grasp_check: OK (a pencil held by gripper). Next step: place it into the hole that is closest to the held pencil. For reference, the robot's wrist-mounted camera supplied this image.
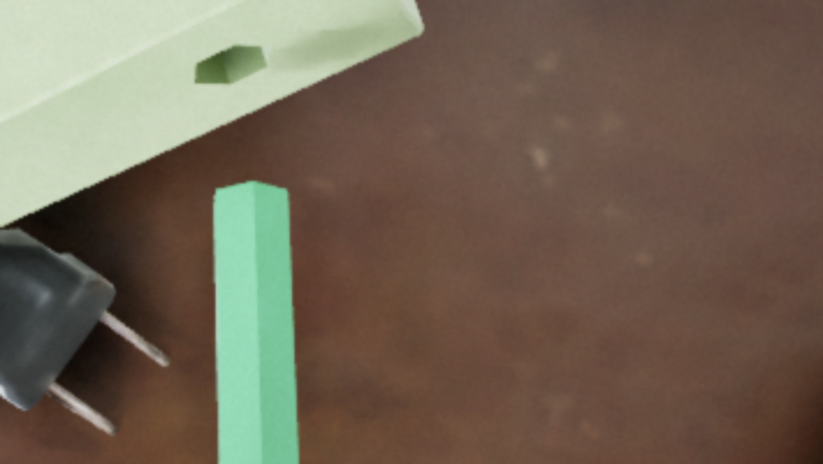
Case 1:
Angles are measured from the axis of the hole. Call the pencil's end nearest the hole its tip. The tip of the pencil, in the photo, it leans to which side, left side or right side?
right

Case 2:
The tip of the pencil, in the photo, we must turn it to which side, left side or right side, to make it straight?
left

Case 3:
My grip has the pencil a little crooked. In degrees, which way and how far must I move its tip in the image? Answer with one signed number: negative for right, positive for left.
13°

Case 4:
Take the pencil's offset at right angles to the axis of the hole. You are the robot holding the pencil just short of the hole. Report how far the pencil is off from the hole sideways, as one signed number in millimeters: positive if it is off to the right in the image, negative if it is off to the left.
-1.9 mm

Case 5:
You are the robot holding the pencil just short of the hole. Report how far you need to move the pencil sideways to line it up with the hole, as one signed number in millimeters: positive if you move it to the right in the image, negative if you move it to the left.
+1.9 mm

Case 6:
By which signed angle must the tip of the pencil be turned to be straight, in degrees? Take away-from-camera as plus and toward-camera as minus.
-7°
